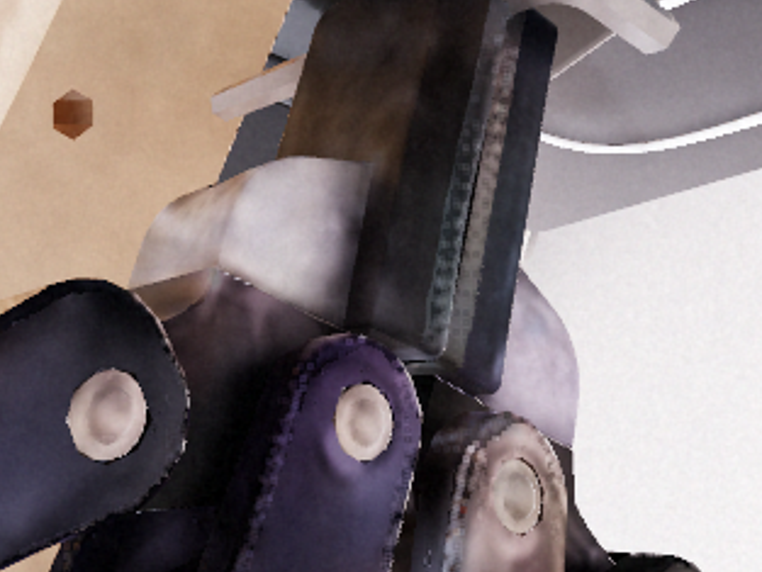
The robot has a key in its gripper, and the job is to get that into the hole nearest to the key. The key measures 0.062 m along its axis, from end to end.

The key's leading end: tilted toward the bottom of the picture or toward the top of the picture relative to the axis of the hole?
down
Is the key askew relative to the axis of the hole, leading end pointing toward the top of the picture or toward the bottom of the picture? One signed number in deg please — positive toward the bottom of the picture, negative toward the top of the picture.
11
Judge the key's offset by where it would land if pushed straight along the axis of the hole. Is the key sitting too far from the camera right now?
Yes
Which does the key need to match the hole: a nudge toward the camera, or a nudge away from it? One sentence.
It needs a nudge toward the camera.
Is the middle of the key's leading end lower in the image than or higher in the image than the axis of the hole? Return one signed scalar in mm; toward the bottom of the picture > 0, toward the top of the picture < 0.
-1.3
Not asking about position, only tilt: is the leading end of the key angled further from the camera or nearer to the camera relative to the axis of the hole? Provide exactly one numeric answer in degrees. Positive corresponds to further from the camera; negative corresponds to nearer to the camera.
1
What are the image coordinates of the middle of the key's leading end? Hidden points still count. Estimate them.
(223, 105)
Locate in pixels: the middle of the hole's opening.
(73, 114)
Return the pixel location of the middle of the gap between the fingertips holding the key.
(436, 10)
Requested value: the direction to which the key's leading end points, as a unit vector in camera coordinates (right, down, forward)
[-0.52, 0.23, 0.82]
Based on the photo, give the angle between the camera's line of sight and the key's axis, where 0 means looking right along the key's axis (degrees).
33°
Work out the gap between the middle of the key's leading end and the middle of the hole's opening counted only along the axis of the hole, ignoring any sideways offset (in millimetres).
29.5 mm
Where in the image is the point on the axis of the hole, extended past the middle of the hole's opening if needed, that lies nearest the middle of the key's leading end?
(166, 114)
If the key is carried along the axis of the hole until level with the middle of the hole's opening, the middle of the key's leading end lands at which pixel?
(124, 106)
